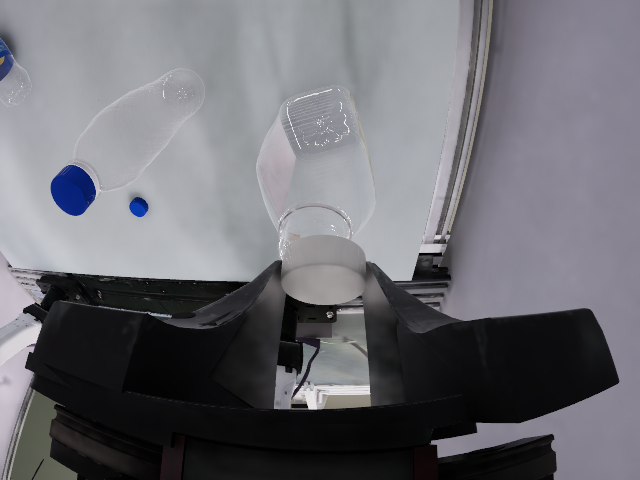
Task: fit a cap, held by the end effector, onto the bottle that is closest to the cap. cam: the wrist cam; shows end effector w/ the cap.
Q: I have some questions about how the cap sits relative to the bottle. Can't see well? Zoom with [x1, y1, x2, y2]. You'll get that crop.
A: [250, 210, 400, 360]
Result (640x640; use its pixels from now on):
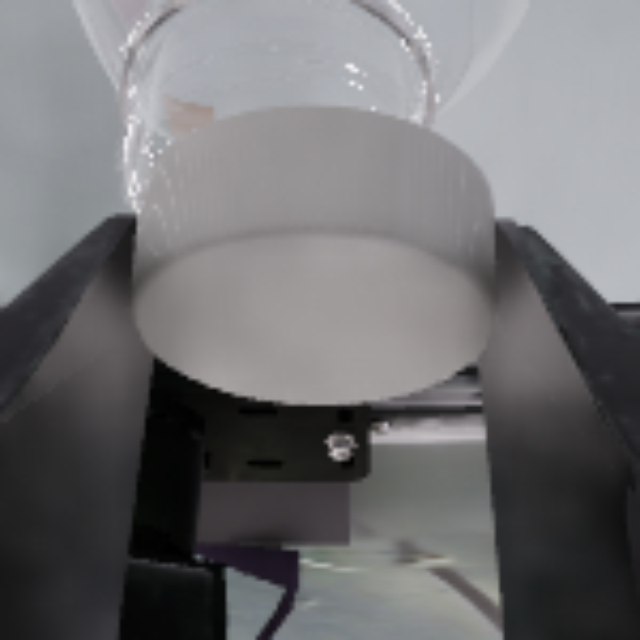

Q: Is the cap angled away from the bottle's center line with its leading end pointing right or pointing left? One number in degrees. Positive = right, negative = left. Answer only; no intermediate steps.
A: 0.0

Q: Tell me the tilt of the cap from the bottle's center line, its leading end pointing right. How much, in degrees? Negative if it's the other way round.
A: 0.0

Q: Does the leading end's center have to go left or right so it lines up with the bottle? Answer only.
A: left

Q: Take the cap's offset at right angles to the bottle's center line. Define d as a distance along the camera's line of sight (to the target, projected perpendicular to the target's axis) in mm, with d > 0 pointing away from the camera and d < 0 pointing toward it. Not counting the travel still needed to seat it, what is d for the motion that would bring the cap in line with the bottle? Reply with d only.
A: 2.3

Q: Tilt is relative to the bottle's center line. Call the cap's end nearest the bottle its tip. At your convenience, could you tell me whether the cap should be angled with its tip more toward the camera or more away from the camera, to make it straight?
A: Away
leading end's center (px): (316, 215)
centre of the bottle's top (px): (271, 191)
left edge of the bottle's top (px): (122, 184)
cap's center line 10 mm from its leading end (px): (314, 286)
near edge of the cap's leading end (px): (324, 103)
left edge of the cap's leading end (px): (139, 207)
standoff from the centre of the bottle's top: 6.0 mm
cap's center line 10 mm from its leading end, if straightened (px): (314, 277)
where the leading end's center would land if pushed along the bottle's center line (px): (317, 180)
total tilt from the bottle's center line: 10.3°
